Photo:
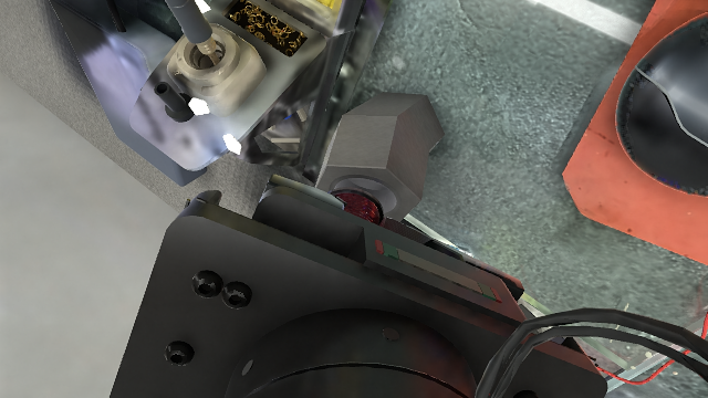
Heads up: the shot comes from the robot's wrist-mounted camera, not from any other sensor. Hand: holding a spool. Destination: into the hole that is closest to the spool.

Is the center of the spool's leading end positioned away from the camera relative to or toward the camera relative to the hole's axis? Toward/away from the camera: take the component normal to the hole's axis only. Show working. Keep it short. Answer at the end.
Leading end at (351,211), hole at (364,197)
Gap along the axis ≈ 13.4 mm
Pushed straight in, it lands at (357,188)
Its miss has a component of 7.1 px toward the camera
Scale that way ≈ 1.09 px/mm
Offset = 7.1 / 1.09 = 6.5 mm
Answer: Toward

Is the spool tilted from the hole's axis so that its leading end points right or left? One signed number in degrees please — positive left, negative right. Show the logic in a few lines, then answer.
Leading end at (351,211)
10 mm back along its center line: (347,226)
If it were straight, that would be at (346,229)
The difference has a component of 0.5 px right
At about 2.2 px/mm, that's 0.5 / 2.2 = 0.2 mm
Its back end leans asin(0.2 / 10) = 1° that way, so its leading end points left
Answer: 1

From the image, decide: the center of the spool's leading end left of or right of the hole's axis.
Left

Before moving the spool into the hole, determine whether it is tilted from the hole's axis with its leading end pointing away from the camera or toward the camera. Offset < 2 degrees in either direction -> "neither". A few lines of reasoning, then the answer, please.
If it were straight, the spool would be seen about 60° from end-on
It's seen about 47° from end-on
Its back end leans 60 - 47 = 13° toward the camera, so its leading end points away from the camera
Answer: Away
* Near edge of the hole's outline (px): (369,179)
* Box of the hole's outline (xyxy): [334, 178, 396, 214]
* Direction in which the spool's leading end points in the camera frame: [0.16, -0.69, 0.71]
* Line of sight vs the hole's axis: 58 degrees
